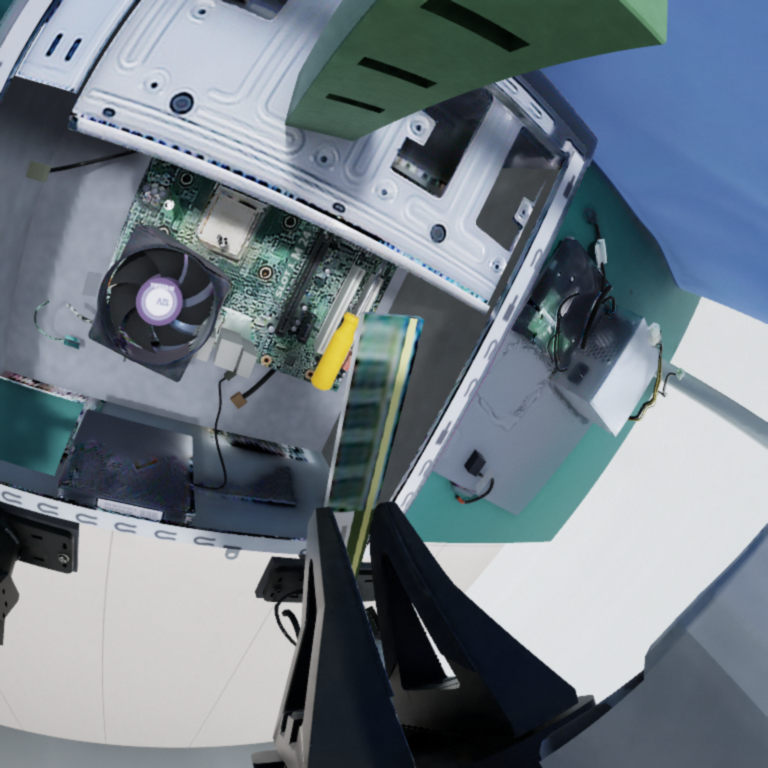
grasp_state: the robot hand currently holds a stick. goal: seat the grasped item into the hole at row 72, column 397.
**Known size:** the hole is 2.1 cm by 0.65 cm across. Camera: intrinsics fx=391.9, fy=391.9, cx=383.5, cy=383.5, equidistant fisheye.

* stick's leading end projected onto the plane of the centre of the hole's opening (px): [453, 73]
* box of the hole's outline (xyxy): [356, 56, 437, 88]
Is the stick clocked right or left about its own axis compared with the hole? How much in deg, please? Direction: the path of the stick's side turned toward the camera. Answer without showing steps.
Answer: 4.4° right
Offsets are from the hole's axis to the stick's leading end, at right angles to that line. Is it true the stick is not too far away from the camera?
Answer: Yes
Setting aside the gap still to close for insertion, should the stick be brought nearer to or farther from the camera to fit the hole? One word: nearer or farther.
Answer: farther
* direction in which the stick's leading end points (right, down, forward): [0.20, -0.91, -0.36]
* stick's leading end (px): [393, 314]
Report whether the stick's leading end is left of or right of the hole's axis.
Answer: right
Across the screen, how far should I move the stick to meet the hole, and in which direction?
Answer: 13.8 mm to the left
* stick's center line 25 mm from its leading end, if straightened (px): [372, 403]
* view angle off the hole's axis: 66.2°
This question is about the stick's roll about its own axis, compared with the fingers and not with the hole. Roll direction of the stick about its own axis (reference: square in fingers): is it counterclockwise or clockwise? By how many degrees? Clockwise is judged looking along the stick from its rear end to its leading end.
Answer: 6.0° clockwise
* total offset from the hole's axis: 16.0 mm
